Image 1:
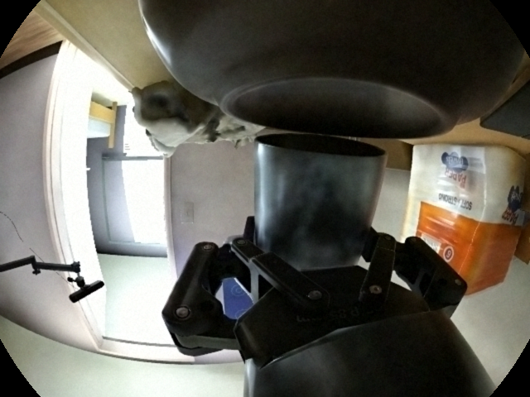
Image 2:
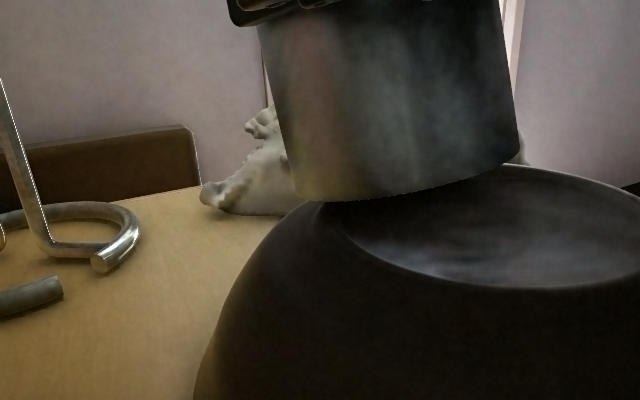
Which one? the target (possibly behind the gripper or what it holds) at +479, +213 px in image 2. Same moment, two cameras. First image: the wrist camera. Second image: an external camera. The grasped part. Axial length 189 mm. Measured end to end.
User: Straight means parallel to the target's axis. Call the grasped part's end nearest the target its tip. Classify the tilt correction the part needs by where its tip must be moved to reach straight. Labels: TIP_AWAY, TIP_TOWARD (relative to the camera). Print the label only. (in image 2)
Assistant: TIP_AWAY
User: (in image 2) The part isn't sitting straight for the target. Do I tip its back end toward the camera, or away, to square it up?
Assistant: Toward
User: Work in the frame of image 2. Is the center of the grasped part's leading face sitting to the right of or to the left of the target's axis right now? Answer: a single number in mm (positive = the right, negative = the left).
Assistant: -27.1
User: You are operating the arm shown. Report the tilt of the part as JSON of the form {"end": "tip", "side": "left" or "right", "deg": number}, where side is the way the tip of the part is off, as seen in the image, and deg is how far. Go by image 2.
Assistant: {"end": "tip", "side": "right", "deg": 12}
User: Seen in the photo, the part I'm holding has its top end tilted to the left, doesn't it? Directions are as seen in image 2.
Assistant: Yes
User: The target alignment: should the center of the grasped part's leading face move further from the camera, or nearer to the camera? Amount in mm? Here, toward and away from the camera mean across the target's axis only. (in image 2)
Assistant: 16.5 mm nearer
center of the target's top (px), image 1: (338, 115)
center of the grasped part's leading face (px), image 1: (321, 141)
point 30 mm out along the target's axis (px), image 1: (333, 180)
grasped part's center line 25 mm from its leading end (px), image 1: (317, 180)
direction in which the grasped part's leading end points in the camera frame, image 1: [0.02, -0.91, -0.41]
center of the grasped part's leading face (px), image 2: (401, 168)
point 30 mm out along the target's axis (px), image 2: (488, 122)
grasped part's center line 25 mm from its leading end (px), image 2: (388, 101)
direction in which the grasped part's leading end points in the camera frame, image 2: [0.23, 0.95, 0.21]
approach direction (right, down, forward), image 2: [0.05, 0.93, 0.37]
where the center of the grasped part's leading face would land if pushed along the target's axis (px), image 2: (401, 192)
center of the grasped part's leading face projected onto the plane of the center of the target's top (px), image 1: (322, 125)
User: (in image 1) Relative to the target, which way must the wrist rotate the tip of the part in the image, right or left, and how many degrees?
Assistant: Left, 2 degrees
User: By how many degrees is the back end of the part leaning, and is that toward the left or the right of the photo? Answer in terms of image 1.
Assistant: 2°, toward the left.
